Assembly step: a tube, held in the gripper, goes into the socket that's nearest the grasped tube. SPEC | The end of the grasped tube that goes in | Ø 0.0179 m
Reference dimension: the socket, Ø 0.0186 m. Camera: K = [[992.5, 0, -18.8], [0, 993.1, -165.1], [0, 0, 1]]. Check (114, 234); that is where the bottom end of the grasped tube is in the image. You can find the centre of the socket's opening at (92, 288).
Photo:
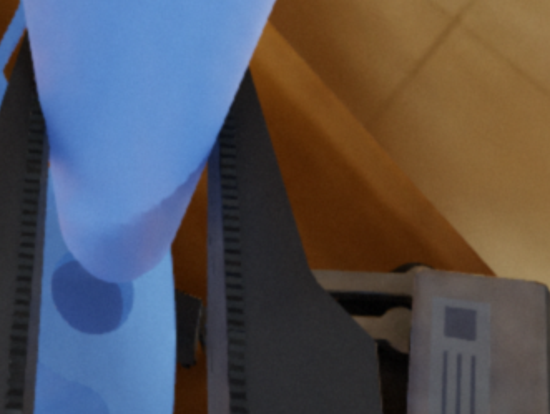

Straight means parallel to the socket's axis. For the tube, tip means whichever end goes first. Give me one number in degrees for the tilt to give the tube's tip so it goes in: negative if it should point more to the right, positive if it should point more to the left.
+10°
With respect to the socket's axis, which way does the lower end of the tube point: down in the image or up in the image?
Up
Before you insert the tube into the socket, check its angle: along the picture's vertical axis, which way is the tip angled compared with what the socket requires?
Up
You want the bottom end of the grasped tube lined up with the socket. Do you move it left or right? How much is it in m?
0.0012 m right
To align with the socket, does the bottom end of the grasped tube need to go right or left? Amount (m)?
0.0012 m right
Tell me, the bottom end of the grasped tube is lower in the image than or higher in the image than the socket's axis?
Higher
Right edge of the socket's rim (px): (133, 289)
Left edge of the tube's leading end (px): (69, 234)
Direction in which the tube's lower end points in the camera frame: [0.10, 0.51, 0.85]
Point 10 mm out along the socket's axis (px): (100, 277)
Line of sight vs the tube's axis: 9°
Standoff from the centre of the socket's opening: 0.0336 m
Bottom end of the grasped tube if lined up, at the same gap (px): (121, 246)
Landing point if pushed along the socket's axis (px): (86, 278)
